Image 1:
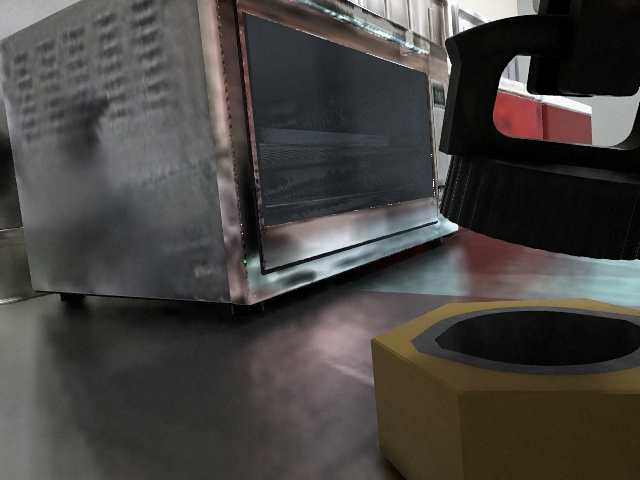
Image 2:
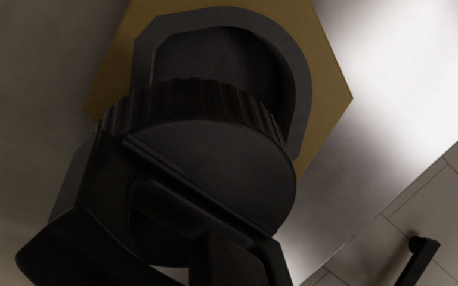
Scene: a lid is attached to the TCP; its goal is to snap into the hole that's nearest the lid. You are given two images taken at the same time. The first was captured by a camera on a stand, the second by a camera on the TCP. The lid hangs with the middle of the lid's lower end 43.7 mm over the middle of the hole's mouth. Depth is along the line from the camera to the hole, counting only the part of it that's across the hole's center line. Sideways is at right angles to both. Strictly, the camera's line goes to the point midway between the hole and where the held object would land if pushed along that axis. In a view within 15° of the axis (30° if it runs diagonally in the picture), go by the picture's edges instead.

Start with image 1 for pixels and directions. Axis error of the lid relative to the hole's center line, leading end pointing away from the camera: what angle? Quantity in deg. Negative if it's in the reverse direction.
5
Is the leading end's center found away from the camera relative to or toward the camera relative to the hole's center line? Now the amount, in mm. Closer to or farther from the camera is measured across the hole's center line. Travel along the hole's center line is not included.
Toward, 20.3 mm
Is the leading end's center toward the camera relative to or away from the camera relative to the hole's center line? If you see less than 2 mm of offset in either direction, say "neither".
Toward
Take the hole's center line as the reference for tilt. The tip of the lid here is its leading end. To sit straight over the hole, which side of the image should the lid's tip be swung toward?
Right
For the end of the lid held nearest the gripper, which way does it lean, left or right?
right
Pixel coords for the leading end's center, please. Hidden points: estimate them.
(539, 227)
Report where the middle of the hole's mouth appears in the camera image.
(536, 333)
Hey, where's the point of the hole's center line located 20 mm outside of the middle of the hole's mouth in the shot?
(534, 283)
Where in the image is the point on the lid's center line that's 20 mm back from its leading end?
(553, 170)
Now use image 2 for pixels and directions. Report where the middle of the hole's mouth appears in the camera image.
(224, 103)
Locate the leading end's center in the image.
(189, 161)
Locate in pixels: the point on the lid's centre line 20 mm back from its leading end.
(191, 201)
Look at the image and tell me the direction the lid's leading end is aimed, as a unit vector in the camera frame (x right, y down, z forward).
[-0.13, -0.60, 0.79]
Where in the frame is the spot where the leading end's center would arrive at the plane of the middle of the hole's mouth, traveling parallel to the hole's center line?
(186, 124)
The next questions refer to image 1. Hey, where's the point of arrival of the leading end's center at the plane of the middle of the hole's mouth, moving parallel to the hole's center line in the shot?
(545, 350)
